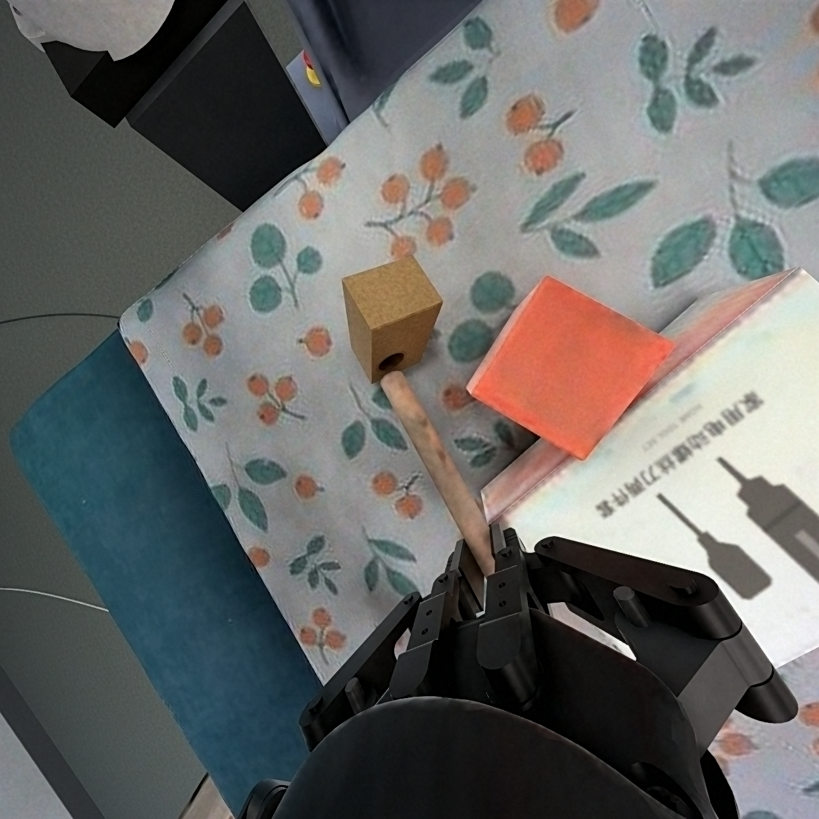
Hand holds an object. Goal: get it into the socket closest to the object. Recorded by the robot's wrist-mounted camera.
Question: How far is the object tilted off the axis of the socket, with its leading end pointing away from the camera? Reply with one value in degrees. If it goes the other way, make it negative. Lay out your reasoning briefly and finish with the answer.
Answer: If it were straight, the object would be seen about 70° from end-on
It's seen about 73° from end-on
Its rear end leans 73 - 70 = 3° away from the camera, so its leading end points toward the camera
Answer: -3

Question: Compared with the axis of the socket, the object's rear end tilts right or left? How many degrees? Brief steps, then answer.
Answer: Leading end at (388, 374)
50 mm back along its center line: (425, 439)
If it were straight, that would be at (425, 439)
The difference has a component of 1.0 px left
At about 1.56 px/mm, that's 1.0 / 1.56 = 0.6 mm
Its rear end leans asin(0.6 / 50) = 1° that way, so its leading end points right
Answer: 1° left

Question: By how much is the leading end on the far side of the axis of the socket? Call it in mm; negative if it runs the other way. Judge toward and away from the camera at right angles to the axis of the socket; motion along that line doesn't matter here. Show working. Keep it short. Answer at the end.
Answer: Leading end at (388, 374), socket at (391, 361)
Gap along the axis ≈ 3.4 mm
Pushed straight in, it lands at (386, 370)
Its miss has a component of 4.6 px away from the camera
Scale that way ≈ 0.56 px/mm
Offset = 4.6 / 0.56 = 8.2 mm
Answer: 8.2

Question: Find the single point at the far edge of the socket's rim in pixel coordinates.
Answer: (393, 366)

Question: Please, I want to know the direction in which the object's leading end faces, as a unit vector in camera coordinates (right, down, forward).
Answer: [-0.48, -0.87, 0.15]

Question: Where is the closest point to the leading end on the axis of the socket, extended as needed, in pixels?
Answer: (393, 366)
